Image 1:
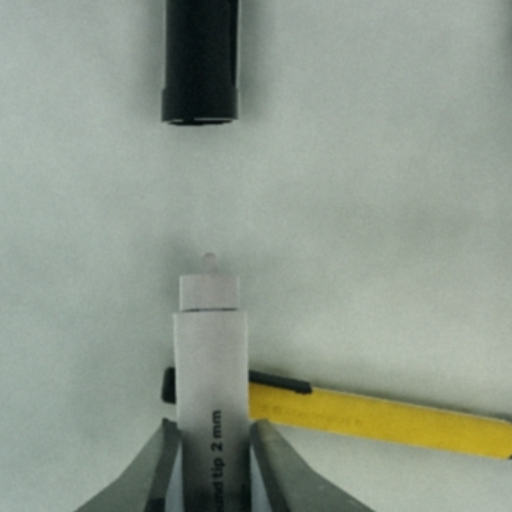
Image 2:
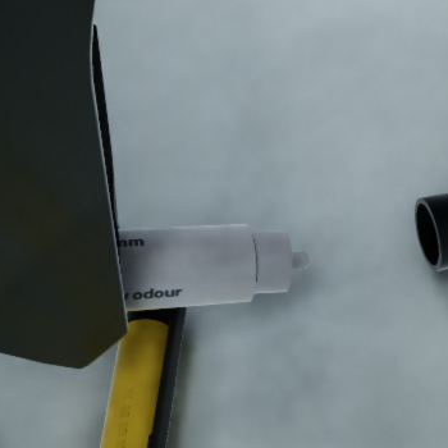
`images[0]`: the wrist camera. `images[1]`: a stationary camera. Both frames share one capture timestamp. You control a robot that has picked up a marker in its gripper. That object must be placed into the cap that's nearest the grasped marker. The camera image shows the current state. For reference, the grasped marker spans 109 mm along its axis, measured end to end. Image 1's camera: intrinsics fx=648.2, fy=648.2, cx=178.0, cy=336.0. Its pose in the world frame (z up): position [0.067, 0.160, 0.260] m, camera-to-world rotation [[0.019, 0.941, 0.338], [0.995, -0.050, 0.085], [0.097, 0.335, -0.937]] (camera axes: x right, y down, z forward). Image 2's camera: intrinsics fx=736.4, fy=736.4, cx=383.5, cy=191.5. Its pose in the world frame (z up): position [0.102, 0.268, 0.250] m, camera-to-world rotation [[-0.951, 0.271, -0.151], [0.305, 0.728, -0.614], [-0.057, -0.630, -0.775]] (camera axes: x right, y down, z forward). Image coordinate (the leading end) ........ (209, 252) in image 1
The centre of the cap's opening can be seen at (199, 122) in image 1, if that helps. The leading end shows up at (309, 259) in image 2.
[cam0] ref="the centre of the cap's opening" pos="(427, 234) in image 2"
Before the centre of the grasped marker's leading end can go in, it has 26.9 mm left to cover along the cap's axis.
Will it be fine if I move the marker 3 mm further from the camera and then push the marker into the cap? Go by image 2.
Not yet. Swing the marker's back end 9.0 degrees toward the bottom of the picture and 10.9 degrees further from the camera, pivoting on its leading end. Then make that move, and push it straight in.
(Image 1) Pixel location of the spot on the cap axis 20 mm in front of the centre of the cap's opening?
(201, 219)
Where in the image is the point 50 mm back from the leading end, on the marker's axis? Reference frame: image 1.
(216, 484)
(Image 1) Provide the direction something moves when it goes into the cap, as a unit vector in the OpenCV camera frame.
[-0.03, -0.97, -0.24]
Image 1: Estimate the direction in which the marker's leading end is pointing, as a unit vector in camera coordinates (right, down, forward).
[-0.03, -1.00, 0.01]
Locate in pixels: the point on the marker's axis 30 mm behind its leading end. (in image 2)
(160, 269)
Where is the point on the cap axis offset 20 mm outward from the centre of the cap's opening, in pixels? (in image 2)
(339, 254)
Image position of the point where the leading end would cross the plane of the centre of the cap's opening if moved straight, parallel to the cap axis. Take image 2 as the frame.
(430, 232)
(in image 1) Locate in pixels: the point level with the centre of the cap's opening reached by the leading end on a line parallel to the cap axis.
(207, 121)
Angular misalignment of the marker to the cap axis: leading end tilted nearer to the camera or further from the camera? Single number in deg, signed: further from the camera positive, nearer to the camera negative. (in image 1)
+14.0
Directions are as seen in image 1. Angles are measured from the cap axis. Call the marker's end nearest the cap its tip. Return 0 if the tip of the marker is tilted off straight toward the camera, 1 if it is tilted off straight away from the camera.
1
